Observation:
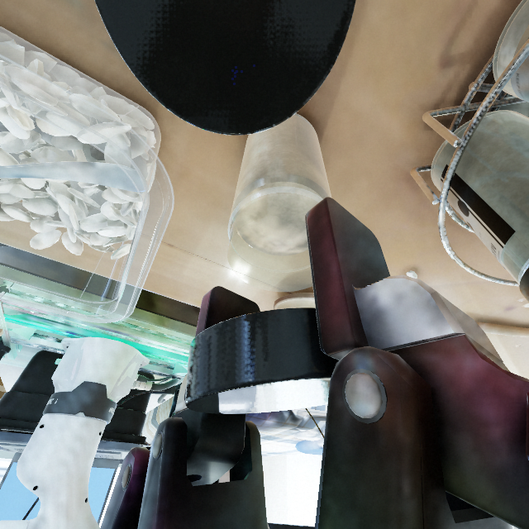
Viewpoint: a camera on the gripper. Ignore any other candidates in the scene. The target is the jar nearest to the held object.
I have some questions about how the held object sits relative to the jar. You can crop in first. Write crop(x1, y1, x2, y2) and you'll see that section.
crop(160, 90, 490, 420)
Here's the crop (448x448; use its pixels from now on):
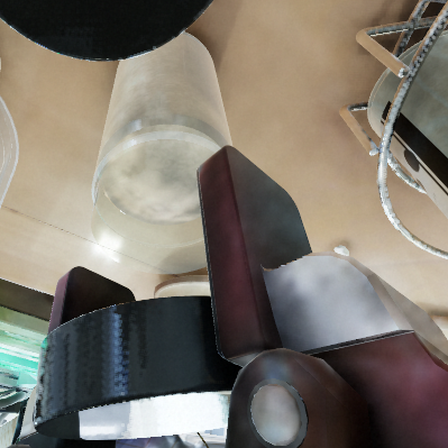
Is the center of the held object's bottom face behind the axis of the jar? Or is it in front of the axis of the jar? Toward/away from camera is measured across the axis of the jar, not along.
In front
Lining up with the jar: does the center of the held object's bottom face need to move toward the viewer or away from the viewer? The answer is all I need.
Away
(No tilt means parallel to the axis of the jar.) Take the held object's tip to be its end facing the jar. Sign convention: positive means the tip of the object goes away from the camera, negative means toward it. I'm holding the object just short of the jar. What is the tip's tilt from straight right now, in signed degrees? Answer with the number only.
-7
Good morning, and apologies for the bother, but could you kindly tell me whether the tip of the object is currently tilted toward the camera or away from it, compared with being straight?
Toward
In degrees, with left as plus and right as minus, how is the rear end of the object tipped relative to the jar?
-7°
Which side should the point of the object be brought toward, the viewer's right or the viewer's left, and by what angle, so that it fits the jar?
The viewer's right, 7°
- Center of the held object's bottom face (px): (161, 347)
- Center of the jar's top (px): (165, 231)
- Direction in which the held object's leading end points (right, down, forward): [-0.09, -0.81, 0.58]
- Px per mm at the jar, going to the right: 3.8
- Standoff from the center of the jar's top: 33 mm
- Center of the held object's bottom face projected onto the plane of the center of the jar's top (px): (161, 222)
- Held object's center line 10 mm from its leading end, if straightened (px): (160, 403)
